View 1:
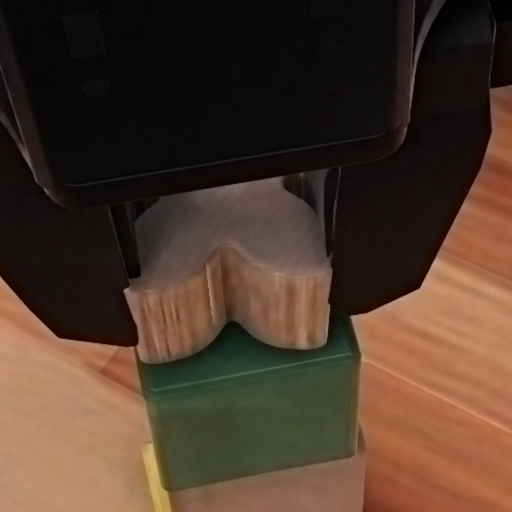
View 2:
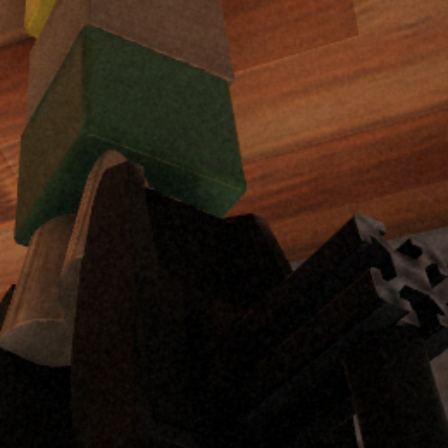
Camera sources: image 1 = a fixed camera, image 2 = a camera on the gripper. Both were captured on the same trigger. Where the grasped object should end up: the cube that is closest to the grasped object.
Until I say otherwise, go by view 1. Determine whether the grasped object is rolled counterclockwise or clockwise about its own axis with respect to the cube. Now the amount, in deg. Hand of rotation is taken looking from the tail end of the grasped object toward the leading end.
6 degrees clockwise
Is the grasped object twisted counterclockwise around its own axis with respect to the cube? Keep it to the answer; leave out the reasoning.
no
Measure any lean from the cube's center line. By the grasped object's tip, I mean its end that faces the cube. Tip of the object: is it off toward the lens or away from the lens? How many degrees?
Away from the lens, 11°
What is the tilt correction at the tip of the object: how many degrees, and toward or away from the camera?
11° toward the camera
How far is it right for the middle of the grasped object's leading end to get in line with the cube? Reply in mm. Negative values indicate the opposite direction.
0.5
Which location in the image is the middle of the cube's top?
(232, 285)
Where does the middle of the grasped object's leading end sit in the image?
(227, 271)
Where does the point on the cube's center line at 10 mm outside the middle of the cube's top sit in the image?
(228, 241)
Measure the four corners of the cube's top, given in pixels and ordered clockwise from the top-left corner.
(110, 219), (314, 181), (364, 357), (143, 399)
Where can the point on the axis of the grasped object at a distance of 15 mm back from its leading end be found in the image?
(223, 222)
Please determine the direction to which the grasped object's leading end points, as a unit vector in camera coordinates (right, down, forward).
[0.04, 0.35, 0.93]
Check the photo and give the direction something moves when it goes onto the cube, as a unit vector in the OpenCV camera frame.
[0.06, 0.53, 0.84]
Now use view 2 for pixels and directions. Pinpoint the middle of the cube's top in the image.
(126, 219)
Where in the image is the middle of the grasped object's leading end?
(128, 233)
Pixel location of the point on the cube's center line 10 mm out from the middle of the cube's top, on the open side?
(128, 265)
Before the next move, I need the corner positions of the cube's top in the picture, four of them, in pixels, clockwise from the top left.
(85, 128), (252, 190), (160, 294), (10, 245)
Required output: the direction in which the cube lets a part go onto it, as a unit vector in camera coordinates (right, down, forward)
[0.04, -0.75, 0.66]
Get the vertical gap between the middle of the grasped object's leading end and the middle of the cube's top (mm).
3.6
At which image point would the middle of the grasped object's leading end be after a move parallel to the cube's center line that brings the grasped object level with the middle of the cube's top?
(127, 217)
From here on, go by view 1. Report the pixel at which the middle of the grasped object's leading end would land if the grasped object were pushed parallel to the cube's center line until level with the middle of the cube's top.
(229, 286)
